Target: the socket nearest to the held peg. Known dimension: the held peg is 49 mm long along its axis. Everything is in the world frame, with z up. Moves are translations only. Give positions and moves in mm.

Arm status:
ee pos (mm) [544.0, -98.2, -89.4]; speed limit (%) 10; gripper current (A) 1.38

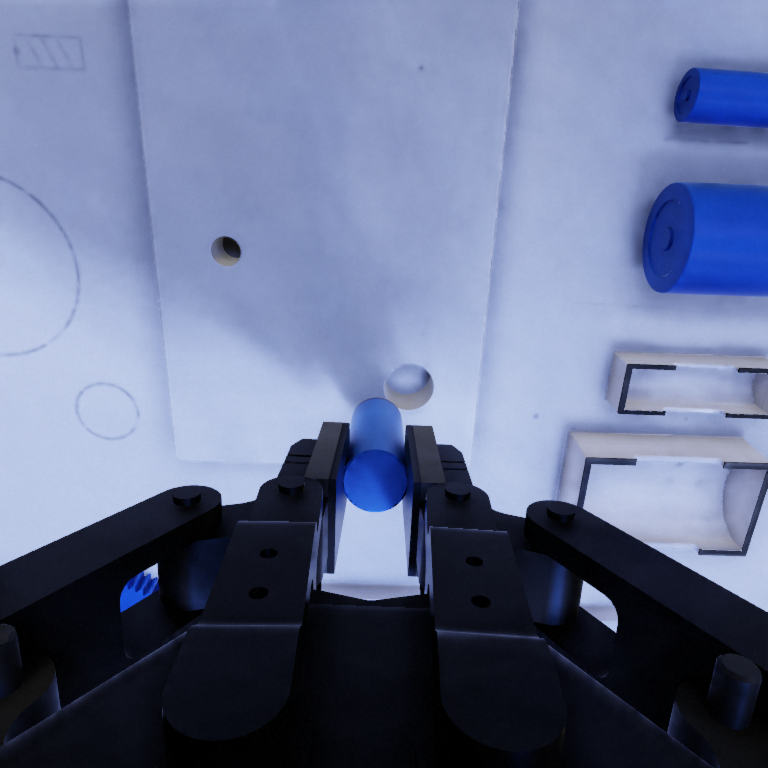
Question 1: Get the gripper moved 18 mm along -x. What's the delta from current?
[-18.0, 0.0, 0.0]
